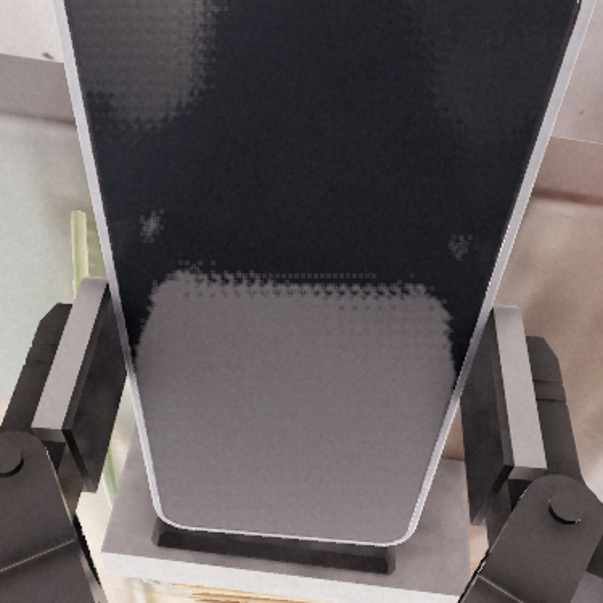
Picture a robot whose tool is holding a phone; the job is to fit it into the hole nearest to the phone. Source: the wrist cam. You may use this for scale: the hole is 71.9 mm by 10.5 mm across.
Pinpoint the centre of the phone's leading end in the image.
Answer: (282, 526)
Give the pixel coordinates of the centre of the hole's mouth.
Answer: (273, 544)
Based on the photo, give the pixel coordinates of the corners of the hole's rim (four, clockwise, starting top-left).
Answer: (157, 513), (395, 542), (395, 576), (149, 545)
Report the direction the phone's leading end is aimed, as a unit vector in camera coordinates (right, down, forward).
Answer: [-0.02, 0.66, 0.75]
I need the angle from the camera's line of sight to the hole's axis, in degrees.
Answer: 24.1 degrees
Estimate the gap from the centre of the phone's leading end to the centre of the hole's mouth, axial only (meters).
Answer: 0.0134 m
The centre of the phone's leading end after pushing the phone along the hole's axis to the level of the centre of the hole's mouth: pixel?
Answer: (280, 545)
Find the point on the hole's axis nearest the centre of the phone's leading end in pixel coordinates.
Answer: (275, 524)
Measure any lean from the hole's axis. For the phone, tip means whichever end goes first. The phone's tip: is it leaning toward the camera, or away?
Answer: toward
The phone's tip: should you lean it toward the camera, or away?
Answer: away
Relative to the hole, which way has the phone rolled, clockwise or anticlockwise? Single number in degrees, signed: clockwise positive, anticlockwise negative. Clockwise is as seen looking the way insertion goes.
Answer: -1.3
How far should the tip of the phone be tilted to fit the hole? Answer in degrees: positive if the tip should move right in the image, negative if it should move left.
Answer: -1.5°
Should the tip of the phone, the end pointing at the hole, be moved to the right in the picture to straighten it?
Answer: No
